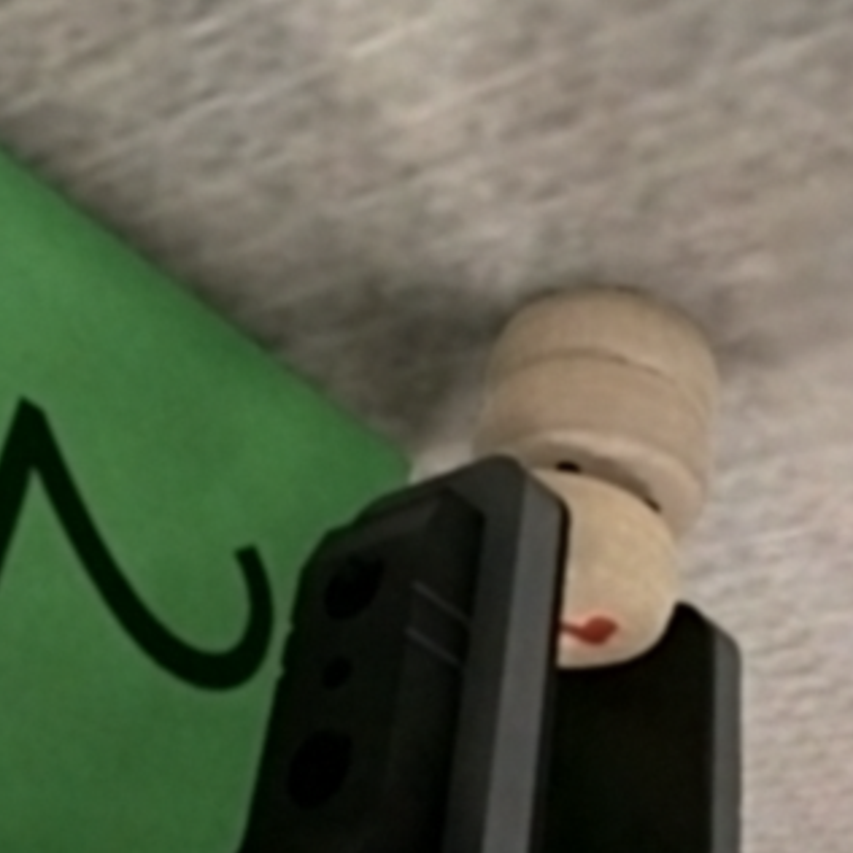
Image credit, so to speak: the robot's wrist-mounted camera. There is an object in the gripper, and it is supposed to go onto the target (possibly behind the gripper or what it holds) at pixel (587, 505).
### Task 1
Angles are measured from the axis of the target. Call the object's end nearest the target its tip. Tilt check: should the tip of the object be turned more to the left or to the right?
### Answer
left
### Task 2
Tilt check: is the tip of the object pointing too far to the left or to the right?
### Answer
right
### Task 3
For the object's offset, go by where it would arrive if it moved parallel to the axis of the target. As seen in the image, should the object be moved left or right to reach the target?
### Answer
Right
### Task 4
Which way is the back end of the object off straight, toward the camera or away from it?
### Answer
Away from the camera, by 3°.
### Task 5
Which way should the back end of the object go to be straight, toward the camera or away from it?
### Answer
Toward the camera, by 3°.
